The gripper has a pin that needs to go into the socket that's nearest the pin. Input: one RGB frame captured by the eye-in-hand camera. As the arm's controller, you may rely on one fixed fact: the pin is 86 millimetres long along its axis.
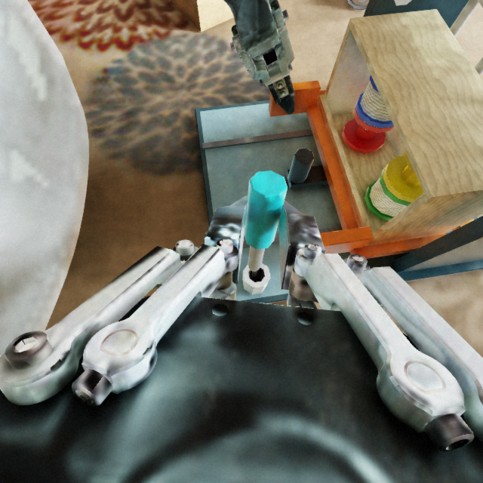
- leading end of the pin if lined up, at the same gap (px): [258, 265]

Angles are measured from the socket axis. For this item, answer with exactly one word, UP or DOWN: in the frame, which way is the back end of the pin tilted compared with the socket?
UP

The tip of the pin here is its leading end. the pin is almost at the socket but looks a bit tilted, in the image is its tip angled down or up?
its tip is angled down.
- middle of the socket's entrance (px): [256, 274]
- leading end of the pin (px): [253, 268]
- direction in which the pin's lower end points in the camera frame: [-0.04, 0.55, 0.83]
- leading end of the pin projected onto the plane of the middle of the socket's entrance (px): [252, 276]

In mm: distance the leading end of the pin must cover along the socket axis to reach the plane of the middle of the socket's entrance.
Can't tell exactly when looking along the axis: roughly 24 to 47 mm. A side view would settle it.

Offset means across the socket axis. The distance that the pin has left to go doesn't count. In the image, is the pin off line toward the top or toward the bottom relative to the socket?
Toward the bottom

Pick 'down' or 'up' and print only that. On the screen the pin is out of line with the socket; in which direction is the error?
down
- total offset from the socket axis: 4.1 mm
